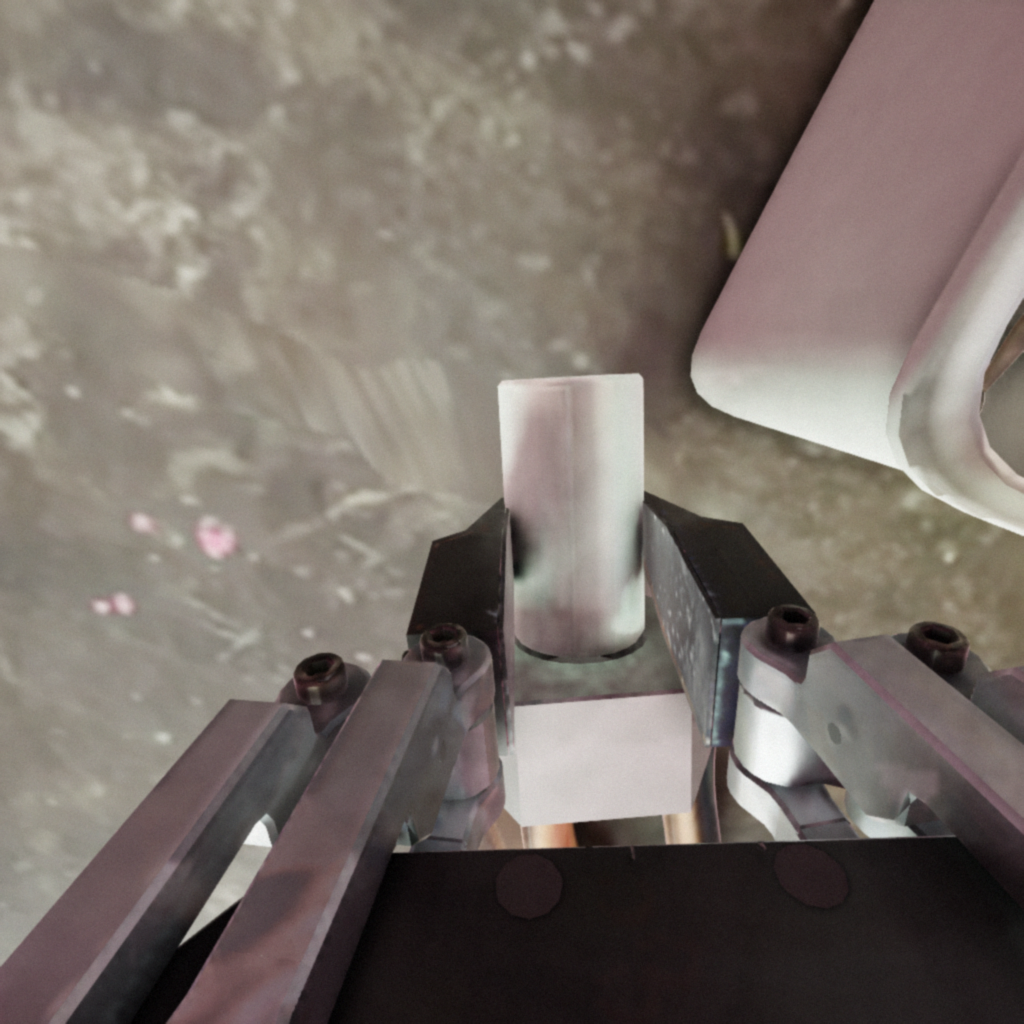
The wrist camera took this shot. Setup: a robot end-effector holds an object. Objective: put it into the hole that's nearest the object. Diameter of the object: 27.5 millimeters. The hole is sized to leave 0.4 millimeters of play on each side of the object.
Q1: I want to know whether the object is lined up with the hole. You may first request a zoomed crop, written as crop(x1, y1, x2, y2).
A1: crop(390, 320, 850, 780)
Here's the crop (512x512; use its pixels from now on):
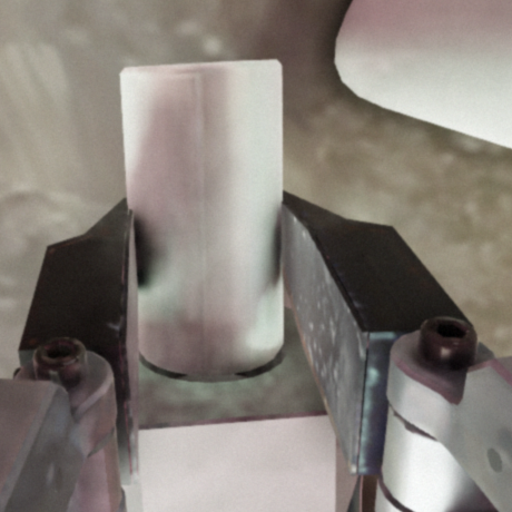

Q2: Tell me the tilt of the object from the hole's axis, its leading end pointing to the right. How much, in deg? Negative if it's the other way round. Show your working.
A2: Leading end at (208,344)
50 mm back along its center line: (200,73)
If it were straight, that would be at (198,73)
The difference has a component of 2.1 px to the right
At about 5.84 px/mm, that's 2.1 / 5.84 = 0.4 mm
Its rear end leans asin(0.4 / 50) = 0° that way
So: 0

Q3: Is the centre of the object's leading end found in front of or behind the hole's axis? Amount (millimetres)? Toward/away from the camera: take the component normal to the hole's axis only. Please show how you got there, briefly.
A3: Leading end at (208,344), hole at (210,348)
Gap along the axis ≈ 1.4 mm
Pushed straight in, it lands at (209,351)
Its miss has a component of 3.3 px toward the viewer
Scale that way ≈ 2.21 px/mm
Offset = 3.3 / 2.21 = 1.5 mm
So: In front, 1.5 mm

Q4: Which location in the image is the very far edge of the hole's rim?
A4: (209,319)

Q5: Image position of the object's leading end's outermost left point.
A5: (135,345)

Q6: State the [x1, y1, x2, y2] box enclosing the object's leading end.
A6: [135, 316, 283, 378]

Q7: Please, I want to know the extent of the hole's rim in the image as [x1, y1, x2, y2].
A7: [136, 319, 286, 382]

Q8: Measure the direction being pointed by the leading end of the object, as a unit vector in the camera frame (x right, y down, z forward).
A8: [0.05, 0.97, 0.22]

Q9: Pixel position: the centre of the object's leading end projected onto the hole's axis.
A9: (210,341)
